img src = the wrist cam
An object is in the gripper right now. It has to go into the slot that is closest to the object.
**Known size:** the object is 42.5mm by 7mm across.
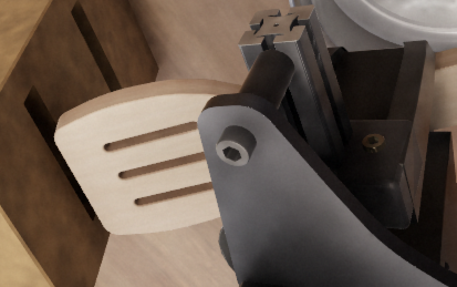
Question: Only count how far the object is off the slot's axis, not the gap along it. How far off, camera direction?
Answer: 1.9 mm too close to the camera.
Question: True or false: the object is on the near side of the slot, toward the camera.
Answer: True
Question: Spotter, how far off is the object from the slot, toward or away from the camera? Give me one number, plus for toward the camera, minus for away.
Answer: +1.9 mm
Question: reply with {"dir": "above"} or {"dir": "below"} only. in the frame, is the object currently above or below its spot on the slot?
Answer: {"dir": "below"}
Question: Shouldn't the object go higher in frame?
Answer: Yes
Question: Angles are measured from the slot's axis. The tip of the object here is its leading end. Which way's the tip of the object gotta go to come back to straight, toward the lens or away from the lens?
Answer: Away
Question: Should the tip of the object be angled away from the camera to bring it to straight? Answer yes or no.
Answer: yes
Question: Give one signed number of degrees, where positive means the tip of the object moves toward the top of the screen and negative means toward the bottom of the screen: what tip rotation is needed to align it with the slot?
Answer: 5
